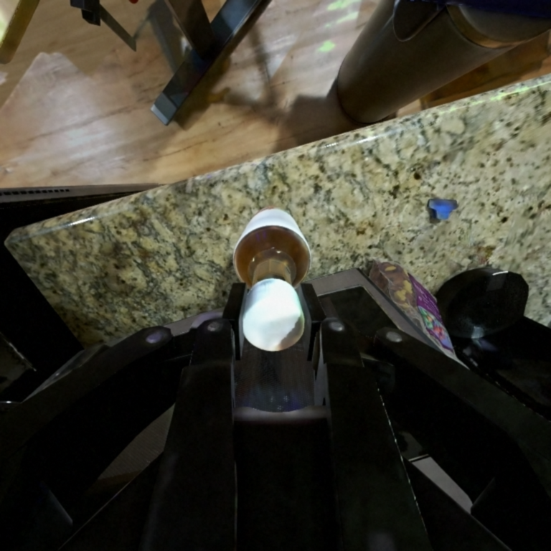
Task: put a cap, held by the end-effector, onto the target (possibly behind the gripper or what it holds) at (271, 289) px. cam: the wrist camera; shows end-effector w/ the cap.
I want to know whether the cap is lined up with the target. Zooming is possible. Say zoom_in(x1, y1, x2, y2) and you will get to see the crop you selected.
zoom_in(230, 250, 330, 350)
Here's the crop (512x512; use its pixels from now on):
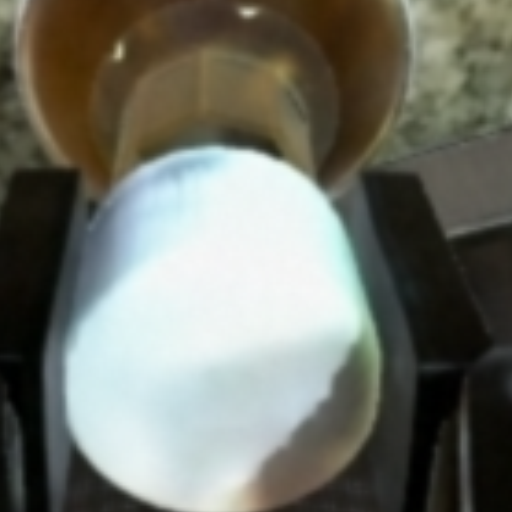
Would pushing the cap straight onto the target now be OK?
Not yet. Move the cap 3.3 mm towards the camera. Then guide it straight on.
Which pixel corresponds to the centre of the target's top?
(212, 205)
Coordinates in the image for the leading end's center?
(215, 271)
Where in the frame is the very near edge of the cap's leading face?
(215, 145)
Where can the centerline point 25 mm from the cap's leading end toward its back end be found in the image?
(221, 408)
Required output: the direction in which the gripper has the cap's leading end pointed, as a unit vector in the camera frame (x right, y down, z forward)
[-0.03, -0.39, 0.92]
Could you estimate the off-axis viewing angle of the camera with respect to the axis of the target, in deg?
27°
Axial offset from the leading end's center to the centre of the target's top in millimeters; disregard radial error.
9.8 mm
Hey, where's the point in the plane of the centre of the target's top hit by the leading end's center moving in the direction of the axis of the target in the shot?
(215, 229)
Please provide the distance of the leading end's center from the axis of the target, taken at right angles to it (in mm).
3.3 mm
